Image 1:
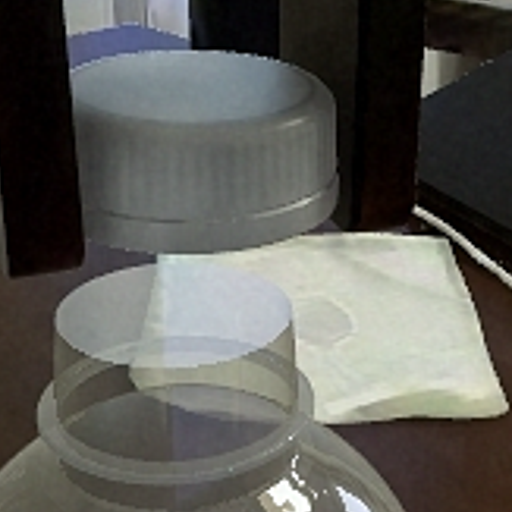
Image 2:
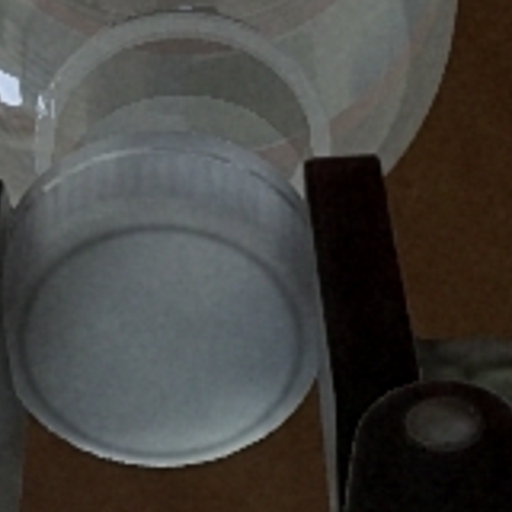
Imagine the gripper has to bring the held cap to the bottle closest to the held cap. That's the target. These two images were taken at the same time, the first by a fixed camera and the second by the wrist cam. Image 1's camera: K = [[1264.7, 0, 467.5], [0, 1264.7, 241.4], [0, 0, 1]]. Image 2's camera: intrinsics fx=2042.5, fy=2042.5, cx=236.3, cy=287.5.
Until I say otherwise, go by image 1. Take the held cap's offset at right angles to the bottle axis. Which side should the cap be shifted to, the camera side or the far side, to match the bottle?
The far side, 1.7 mm.
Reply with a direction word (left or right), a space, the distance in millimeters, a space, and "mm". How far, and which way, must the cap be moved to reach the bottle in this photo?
left 2.1 mm
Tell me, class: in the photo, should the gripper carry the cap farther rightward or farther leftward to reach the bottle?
It should carry it farther leftward.
